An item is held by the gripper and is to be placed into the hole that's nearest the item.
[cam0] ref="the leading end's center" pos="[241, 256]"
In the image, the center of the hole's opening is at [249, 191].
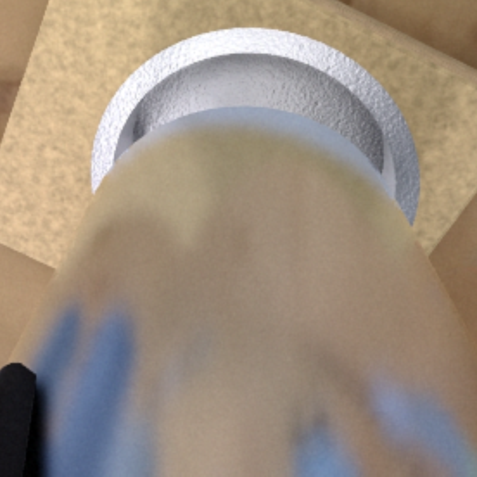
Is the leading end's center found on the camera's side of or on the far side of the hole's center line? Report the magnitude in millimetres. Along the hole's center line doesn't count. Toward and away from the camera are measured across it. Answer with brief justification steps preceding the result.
Leading end at [241, 256], hole at [249, 191]
Gap along the axis ≈ 26.3 mm
Pushed straight in, it lands at [248, 209]
Its miss has a component of 17.7 px away from the camera
Scale that way ≈ 2.94 px/mm
Offset = 17.7 / 2.94 = 6.0 mm
Answer: 6.0 mm to the far side

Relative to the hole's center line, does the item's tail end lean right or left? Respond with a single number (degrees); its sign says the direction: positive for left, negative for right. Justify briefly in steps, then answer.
Leading end at [241, 256]
50 mm back along its center line: [243, 405]
If it were straight, that would be at [219, 404]
The difference has a component of 23.8 px right
At about 5.47 px/mm, that's 23.8 / 5.47 = 4.4 mm
Its tail end leans asin(4.4 / 50) = 5° that way, so its leading end points left
Answer: -5

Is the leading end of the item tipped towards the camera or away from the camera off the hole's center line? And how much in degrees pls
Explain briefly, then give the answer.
If it were straight, the item would be seen about 33° from end-on
It's seen about 32° from end-on
Its tail end leans 33 - 32 = 1° towards the camera, so its leading end points away from the camera
Answer: 1° away

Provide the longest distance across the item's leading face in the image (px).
319

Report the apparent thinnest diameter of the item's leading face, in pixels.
274

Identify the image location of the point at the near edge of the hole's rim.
[270, 54]

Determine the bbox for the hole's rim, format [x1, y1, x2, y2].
[112, 53, 395, 308]

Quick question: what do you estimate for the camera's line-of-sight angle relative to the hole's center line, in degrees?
27

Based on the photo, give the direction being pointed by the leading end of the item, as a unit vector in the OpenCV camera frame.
[0.05, -0.37, 0.93]

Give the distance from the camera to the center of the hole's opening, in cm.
17.7 cm

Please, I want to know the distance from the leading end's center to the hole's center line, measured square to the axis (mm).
6.1
